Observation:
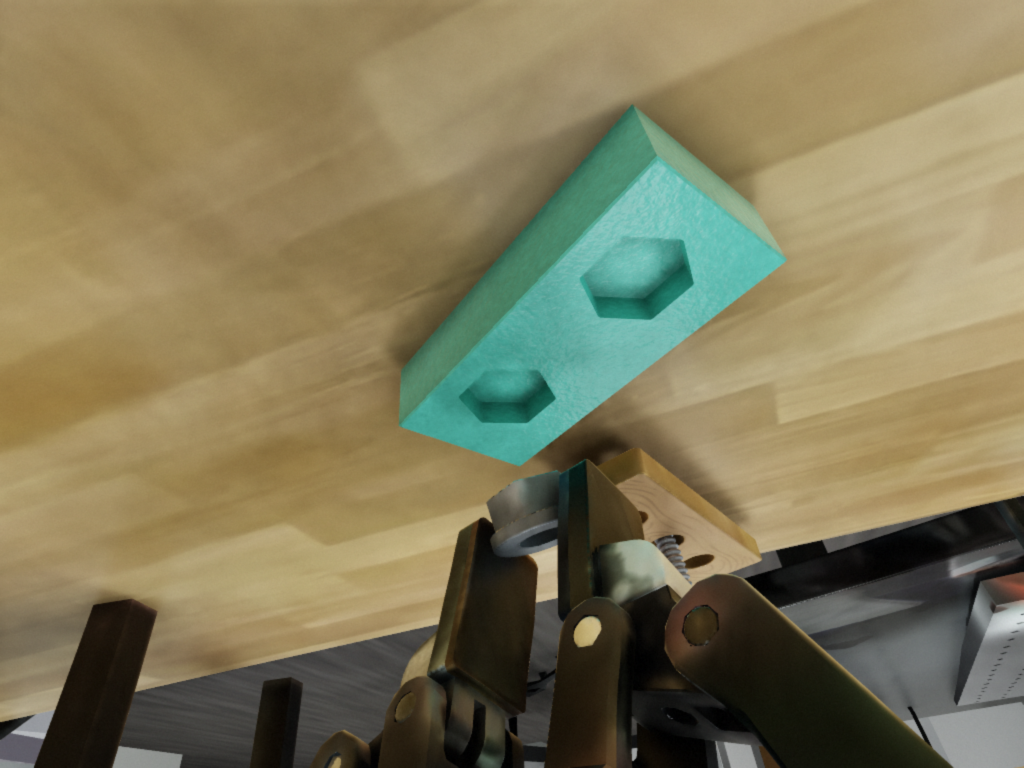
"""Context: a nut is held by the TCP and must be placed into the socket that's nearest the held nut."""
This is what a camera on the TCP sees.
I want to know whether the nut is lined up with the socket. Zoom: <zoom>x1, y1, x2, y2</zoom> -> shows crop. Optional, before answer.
<zoom>350, 310, 660, 620</zoom>
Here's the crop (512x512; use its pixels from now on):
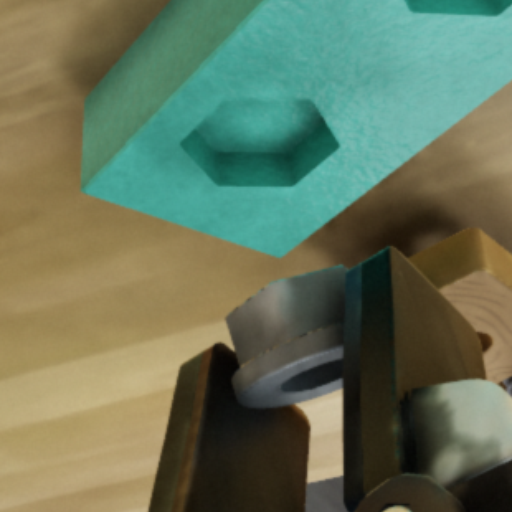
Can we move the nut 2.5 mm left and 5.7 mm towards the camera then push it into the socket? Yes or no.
No. Swing the nut's tail end 12° left and 11° towards the camera, pivoting on its leading end. Then make that move, and push it straight in.
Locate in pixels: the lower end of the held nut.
x=295, y=298
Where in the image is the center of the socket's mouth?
x=260, y=145
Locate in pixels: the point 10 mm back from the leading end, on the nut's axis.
x=317, y=364
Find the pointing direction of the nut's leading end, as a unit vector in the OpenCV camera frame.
[-0.30, -0.83, 0.48]
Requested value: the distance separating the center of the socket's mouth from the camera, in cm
14.8 cm
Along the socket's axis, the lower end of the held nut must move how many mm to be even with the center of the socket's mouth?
23.9 mm
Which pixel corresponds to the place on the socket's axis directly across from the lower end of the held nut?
x=275, y=279
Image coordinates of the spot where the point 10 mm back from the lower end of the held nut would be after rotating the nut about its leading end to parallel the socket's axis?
x=302, y=362
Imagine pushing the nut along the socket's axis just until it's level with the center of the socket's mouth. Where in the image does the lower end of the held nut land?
x=279, y=165
